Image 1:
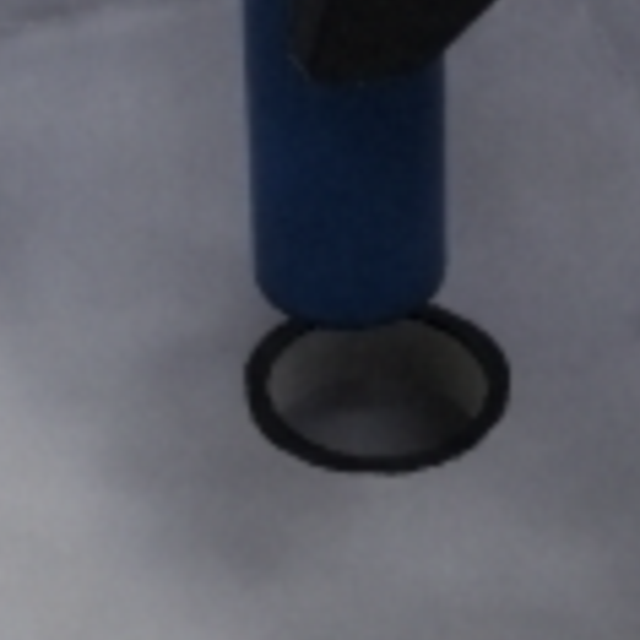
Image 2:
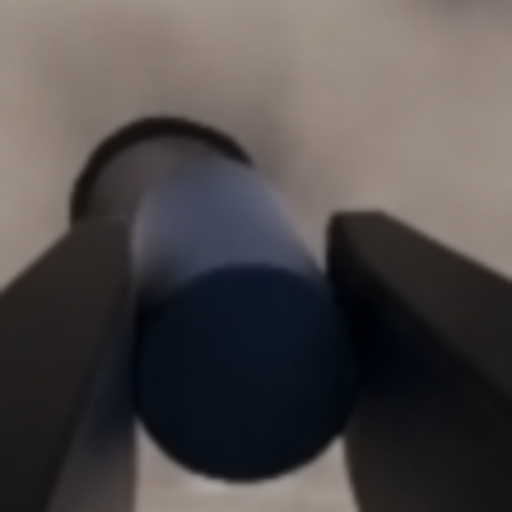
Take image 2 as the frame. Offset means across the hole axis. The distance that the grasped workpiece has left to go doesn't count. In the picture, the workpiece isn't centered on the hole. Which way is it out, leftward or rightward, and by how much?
Rightward, 3.8 mm

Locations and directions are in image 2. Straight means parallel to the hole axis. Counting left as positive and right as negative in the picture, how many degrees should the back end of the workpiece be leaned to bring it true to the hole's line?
-2°

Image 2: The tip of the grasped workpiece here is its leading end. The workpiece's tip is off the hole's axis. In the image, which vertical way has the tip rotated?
Down

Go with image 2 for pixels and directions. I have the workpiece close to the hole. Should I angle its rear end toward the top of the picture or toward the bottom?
Bottom

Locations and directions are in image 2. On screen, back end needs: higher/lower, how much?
Lower, 3°

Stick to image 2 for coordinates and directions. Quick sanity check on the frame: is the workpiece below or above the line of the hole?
Above
